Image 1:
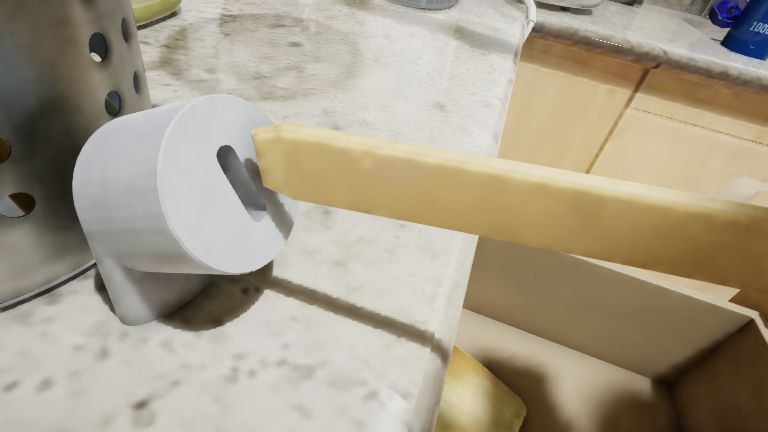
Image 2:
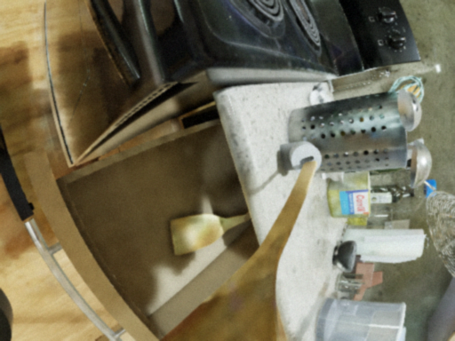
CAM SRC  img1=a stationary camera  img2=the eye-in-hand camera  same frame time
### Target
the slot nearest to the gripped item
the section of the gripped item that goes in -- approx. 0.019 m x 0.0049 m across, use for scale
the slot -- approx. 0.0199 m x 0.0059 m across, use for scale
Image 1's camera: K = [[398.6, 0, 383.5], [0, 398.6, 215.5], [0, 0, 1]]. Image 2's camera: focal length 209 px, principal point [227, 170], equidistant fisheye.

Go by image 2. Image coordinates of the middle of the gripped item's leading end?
[311, 162]

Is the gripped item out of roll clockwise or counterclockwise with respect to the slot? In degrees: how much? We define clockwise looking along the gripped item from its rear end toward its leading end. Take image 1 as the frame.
1° clockwise

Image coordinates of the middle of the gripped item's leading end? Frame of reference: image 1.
[258, 157]

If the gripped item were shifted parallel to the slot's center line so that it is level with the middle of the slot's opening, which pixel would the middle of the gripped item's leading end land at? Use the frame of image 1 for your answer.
[243, 159]

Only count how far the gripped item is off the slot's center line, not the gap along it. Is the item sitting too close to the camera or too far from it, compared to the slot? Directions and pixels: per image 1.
Too far

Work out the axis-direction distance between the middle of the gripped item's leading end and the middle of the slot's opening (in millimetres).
4.7

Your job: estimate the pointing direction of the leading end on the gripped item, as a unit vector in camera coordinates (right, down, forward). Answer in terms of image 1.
[-0.94, -0.20, 0.26]

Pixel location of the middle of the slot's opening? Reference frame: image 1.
[243, 185]

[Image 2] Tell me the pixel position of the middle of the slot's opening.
[306, 159]

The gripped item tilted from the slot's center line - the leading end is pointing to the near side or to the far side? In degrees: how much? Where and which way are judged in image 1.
8° to the near side

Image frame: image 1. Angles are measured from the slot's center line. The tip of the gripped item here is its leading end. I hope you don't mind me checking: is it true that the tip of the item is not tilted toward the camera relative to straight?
No

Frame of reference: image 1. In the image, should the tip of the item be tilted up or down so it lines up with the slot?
down

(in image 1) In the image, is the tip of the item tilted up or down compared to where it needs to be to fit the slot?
up

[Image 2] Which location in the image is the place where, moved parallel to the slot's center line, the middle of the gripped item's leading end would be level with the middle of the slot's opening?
[310, 161]

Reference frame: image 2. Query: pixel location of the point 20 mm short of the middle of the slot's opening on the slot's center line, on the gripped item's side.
[308, 163]

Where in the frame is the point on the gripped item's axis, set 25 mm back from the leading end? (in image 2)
[308, 169]

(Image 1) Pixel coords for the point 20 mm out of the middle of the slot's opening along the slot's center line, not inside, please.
[314, 177]

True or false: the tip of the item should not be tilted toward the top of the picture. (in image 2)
True

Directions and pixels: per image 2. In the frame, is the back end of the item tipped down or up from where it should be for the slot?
down

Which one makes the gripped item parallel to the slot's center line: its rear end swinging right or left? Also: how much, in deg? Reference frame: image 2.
16° right

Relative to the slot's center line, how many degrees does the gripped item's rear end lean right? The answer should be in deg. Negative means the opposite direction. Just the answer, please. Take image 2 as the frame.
-16
